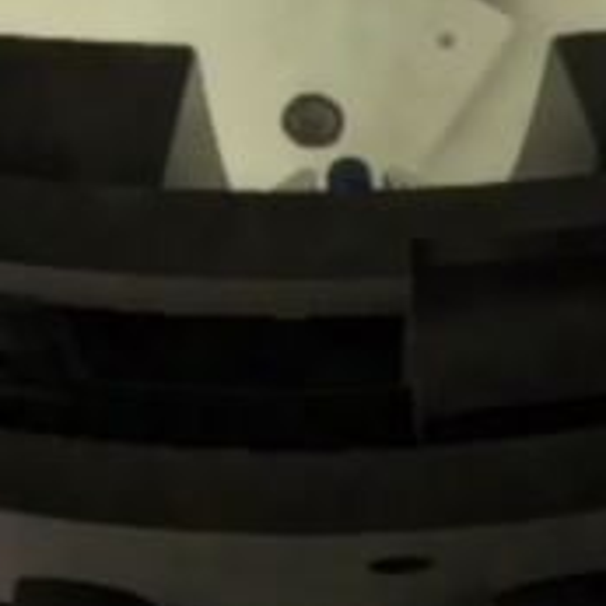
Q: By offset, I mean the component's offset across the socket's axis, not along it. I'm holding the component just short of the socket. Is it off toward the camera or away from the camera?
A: It's off away from the camera.
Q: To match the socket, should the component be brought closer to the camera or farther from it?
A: Closer
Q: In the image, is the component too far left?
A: No
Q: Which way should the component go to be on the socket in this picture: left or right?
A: left
